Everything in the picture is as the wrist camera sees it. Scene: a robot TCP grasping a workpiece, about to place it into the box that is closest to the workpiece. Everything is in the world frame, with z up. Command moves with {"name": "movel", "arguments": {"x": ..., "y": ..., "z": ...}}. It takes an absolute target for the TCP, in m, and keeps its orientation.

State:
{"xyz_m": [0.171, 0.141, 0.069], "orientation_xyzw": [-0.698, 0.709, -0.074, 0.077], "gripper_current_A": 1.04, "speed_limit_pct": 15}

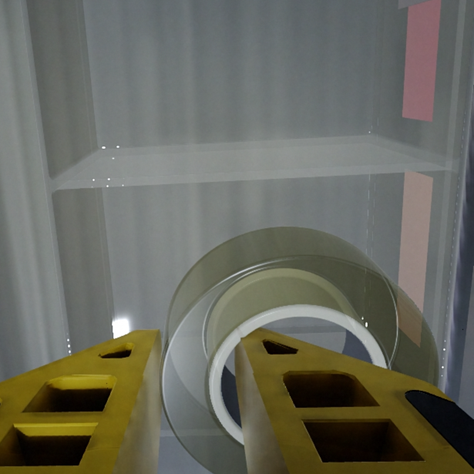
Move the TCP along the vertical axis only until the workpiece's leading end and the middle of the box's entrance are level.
{"name": "movel", "arguments": {"x": 0.171, "y": 0.141, "z": 0.061}}

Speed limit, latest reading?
15%
